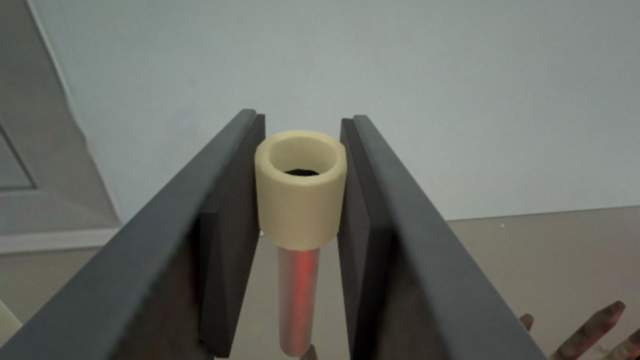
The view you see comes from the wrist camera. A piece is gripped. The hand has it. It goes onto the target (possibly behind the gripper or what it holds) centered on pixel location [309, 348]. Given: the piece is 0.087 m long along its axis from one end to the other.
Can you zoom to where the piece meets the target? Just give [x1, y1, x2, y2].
[250, 260, 350, 360]
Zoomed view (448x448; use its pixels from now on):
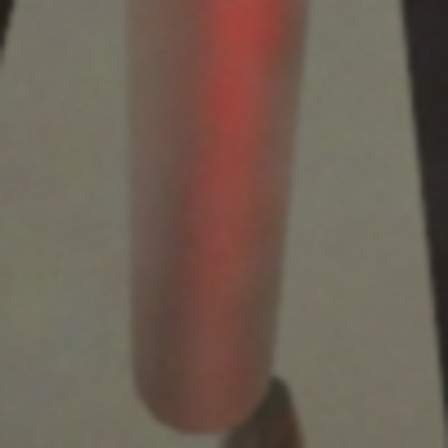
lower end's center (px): (202, 362)
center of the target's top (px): (268, 397)
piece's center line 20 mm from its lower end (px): (208, 237)
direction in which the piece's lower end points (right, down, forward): [-0.07, 0.78, 0.62]
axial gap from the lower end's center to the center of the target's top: 9.9 mm
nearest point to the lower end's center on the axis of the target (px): (274, 342)
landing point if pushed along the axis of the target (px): (200, 417)

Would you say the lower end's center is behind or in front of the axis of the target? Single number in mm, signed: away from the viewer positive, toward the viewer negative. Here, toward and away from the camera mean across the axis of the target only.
-2.2

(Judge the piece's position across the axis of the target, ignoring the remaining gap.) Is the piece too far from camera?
No
